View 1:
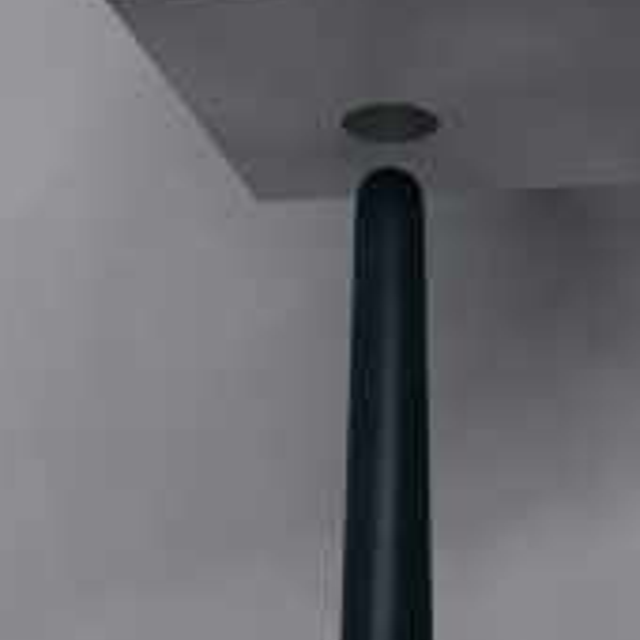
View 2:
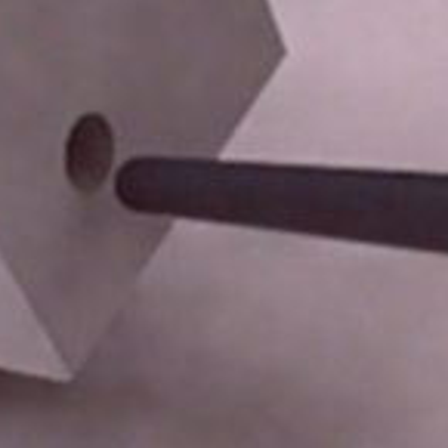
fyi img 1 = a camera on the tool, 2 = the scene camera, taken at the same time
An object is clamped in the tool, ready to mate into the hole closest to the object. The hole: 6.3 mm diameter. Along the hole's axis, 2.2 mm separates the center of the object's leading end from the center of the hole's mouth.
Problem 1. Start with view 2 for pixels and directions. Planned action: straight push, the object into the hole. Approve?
Not yet. Move the object 0.0019 m toward the top of the picture and 0.0015 m toward the viewer. Then push it straight in.
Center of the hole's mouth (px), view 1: [390, 124]
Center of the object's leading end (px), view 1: [390, 171]
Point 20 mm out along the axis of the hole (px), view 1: [390, 434]
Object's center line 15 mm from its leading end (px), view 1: [388, 395]
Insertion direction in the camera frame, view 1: [-0.01, -0.99, 0.14]
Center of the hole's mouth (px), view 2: [89, 152]
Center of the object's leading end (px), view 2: [120, 182]
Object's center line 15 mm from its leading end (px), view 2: [287, 198]
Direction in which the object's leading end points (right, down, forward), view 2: [-0.84, -0.07, 0.54]
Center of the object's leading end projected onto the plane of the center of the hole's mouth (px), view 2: [98, 179]
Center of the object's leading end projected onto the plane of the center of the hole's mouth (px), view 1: [390, 139]
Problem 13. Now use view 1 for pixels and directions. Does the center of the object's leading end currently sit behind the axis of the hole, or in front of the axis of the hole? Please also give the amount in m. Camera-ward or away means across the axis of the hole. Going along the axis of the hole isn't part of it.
0.0025 m behind
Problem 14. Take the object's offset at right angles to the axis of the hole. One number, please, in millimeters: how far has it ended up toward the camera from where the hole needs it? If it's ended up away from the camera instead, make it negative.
-2.5 mm
